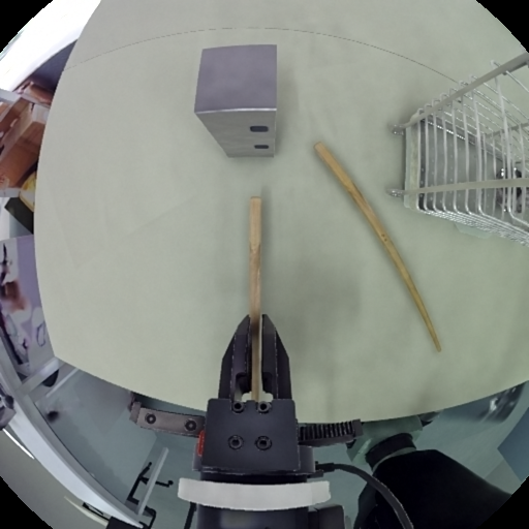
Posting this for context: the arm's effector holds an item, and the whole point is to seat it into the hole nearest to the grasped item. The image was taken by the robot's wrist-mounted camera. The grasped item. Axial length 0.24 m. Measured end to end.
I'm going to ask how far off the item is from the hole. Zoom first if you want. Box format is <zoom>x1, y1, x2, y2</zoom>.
<zoom>200, 120, 320, 240</zoom>
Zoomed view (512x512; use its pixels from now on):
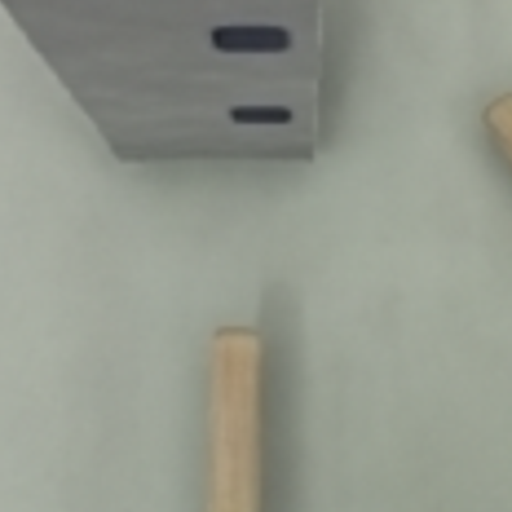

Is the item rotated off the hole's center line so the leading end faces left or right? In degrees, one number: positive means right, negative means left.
-0.3

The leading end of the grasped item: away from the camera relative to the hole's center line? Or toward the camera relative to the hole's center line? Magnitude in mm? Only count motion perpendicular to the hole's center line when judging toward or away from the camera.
Hard to tell from this view: probably between 4 mm toward and 7 mm away. I'd look again from closer, or from another side.

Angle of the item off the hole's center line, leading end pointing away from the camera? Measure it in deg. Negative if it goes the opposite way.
1.2

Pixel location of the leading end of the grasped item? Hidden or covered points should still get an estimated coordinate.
(236, 329)

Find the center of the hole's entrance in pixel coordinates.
(261, 115)

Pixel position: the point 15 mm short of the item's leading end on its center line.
(235, 428)

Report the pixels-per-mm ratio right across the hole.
6.7

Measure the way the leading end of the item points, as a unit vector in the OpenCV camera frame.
[0.01, -0.98, -0.19]

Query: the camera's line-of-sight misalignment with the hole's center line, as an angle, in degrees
73.1°

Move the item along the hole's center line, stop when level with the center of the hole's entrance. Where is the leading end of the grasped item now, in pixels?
(241, 118)

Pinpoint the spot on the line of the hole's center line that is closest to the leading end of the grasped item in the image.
(256, 329)

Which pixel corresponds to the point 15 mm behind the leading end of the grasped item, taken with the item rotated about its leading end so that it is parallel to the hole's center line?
(234, 428)
